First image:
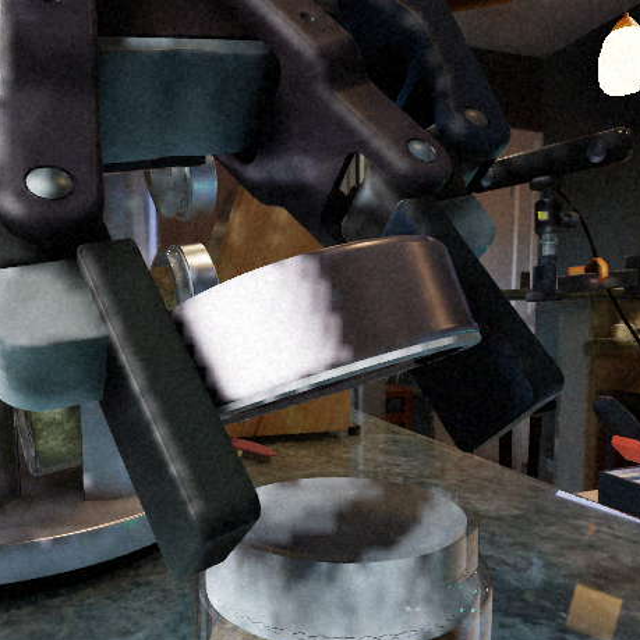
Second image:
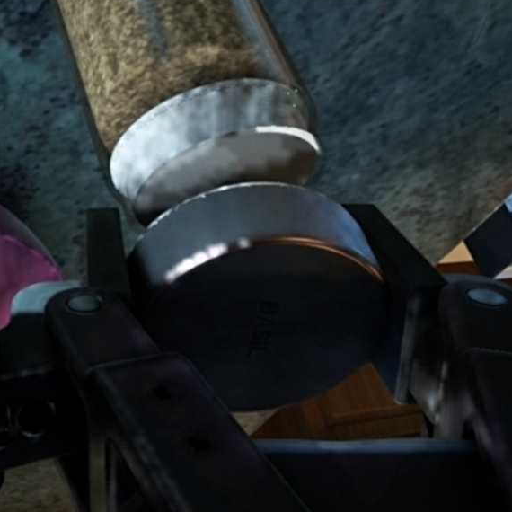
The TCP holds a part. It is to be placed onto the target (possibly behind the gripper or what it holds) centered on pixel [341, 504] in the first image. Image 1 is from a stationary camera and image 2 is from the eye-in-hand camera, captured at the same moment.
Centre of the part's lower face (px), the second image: (241, 275)
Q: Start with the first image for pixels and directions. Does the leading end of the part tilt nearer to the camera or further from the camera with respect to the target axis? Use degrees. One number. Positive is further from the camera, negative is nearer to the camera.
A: -10
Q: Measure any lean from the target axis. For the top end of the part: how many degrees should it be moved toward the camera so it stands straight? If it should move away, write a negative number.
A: +10°
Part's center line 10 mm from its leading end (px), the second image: (254, 317)
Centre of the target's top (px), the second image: (226, 191)
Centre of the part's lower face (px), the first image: (328, 390)
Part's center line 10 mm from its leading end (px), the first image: (307, 324)
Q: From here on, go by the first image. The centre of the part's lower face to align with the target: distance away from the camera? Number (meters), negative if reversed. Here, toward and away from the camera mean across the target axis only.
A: 0.0021
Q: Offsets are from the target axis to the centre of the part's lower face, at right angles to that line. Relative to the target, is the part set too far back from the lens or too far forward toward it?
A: Too far forward toward the lens, 2.1 mm.
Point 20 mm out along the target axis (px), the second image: (261, 283)
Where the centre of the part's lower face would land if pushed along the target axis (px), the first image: (328, 508)
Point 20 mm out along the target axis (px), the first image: (341, 371)
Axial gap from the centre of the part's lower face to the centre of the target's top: 0.0175 m
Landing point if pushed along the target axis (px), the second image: (211, 196)
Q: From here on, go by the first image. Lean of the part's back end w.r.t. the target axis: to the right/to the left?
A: Left
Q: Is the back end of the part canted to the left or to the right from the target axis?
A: Left
